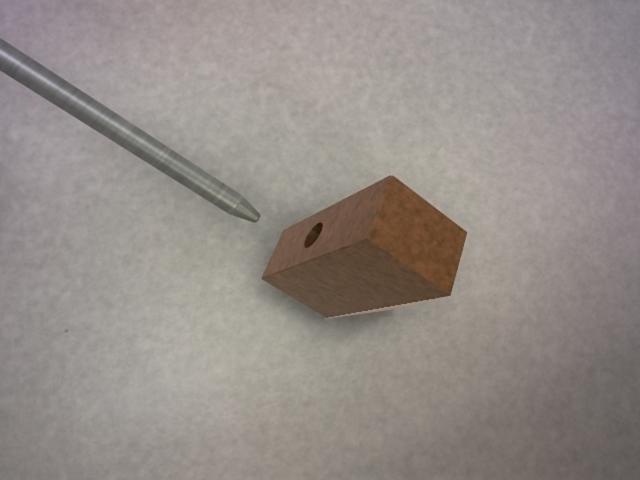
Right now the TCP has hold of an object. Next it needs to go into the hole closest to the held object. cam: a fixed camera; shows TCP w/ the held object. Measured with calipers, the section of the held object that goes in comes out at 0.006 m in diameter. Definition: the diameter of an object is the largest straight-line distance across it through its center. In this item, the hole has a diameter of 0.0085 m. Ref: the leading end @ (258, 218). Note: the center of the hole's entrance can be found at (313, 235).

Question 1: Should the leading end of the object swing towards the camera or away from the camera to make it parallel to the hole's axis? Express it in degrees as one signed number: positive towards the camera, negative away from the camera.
+0.2

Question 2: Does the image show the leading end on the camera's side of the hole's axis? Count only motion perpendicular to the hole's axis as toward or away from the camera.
Yes

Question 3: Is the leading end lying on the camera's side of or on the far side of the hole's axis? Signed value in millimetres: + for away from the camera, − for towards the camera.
-4.4

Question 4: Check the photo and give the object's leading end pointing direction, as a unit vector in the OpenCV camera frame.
[0.78, 0.51, 0.36]

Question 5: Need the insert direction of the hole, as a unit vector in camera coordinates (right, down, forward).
[0.78, 0.51, 0.36]

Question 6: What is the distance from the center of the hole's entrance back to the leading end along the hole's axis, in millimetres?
17.1

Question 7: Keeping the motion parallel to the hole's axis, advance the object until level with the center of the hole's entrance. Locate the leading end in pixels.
(309, 251)

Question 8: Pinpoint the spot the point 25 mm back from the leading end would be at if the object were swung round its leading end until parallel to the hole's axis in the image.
(174, 165)

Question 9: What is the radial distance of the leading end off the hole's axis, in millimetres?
6.3
